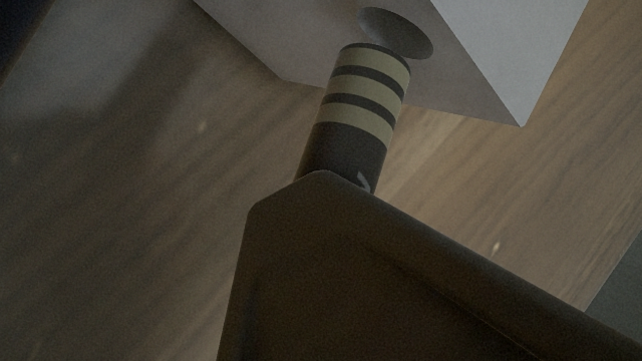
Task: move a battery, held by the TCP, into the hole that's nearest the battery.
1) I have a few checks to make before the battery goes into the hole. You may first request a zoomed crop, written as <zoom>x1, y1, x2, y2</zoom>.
<zoom>200, 0, 440, 240</zoom>
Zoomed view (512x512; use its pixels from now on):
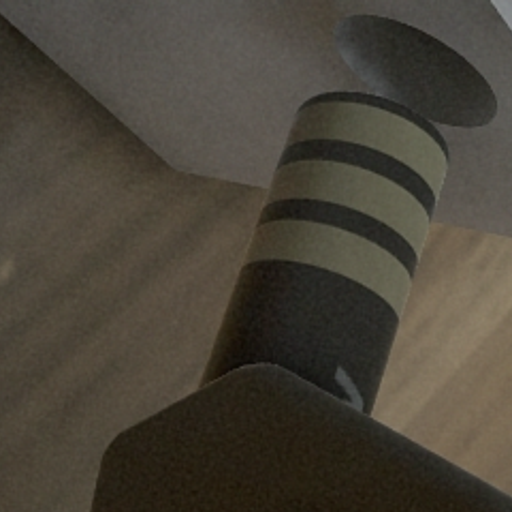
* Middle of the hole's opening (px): (414, 73)
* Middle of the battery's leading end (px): (377, 122)
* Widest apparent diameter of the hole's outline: 184 px
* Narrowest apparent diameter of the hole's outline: 77 px
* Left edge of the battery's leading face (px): (302, 93)
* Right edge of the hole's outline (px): (494, 119)
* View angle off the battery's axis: 60°
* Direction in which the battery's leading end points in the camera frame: [0.31, -0.90, 0.30]
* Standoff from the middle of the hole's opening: 3.0 mm
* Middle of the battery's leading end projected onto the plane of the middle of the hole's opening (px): (399, 82)
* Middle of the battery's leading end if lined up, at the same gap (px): (391, 114)
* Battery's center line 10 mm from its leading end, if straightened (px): (302, 256)

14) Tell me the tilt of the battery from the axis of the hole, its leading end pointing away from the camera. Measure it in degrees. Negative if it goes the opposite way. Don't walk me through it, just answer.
9

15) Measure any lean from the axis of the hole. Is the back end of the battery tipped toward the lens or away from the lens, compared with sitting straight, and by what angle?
Toward the lens, 9°

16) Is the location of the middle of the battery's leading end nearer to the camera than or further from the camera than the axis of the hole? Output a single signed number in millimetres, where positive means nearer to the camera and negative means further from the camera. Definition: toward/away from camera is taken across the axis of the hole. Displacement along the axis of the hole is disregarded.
-2.3

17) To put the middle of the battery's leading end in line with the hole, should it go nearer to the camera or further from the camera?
Nearer
